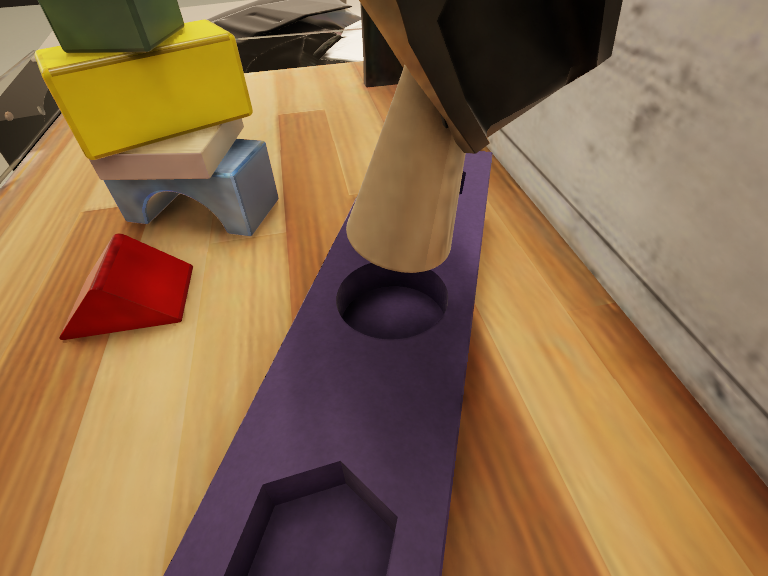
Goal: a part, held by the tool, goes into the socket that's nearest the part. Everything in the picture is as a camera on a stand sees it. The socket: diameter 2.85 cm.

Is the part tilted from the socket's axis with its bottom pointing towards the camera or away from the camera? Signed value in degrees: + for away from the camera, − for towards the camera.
1

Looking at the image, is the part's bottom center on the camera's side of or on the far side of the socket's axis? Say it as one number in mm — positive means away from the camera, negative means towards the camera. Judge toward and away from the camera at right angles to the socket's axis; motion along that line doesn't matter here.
0.4

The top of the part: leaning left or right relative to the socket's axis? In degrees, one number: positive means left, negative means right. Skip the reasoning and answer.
-12

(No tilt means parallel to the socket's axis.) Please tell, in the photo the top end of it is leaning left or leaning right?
right

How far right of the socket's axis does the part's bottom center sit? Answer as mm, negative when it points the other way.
1.9

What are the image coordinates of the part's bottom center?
(398, 237)

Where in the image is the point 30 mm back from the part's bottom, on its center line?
(432, 106)

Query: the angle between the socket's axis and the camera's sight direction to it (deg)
45 degrees

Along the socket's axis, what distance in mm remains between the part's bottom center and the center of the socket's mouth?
18.1 mm

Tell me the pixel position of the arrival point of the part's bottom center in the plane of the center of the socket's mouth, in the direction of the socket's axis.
(399, 294)

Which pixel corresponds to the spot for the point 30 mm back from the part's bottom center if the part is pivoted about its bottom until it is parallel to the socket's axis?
(396, 102)
